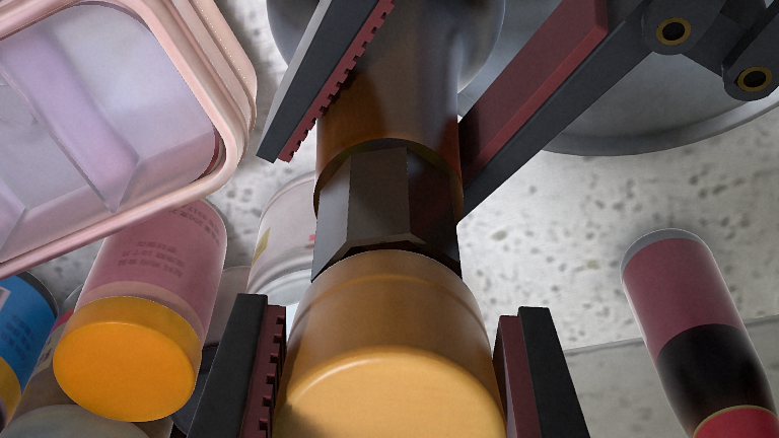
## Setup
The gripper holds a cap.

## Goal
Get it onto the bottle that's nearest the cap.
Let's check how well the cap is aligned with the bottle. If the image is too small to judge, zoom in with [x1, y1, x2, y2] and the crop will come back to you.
[150, 78, 510, 438]
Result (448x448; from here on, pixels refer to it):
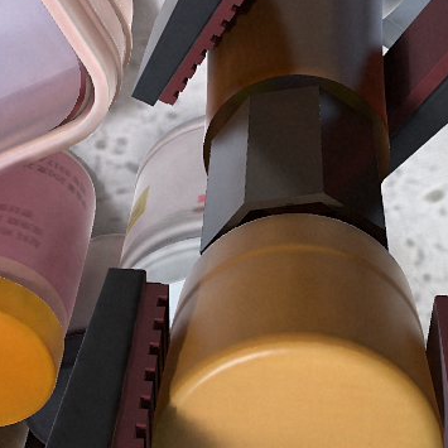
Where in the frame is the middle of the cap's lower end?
(296,318)
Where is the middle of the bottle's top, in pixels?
(297,272)
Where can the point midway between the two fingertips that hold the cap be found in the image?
(297,358)
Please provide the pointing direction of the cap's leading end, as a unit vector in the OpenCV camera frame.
[0.00, -0.40, 0.92]
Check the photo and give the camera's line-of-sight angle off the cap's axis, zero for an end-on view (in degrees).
31°
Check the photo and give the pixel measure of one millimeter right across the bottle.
7.0
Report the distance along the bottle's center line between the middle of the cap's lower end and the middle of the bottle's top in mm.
6.9 mm
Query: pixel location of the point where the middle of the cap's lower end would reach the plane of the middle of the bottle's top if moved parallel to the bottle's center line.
(296,286)
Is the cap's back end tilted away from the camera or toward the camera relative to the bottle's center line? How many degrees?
toward, 12°
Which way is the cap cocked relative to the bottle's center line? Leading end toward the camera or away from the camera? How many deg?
away, 12°
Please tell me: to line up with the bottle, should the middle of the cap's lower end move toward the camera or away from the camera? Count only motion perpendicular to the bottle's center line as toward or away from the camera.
toward
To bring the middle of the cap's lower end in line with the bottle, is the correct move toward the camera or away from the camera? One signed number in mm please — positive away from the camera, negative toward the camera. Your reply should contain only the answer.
-2.5
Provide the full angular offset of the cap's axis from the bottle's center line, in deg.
12°
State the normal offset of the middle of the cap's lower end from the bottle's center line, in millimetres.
2.5 mm
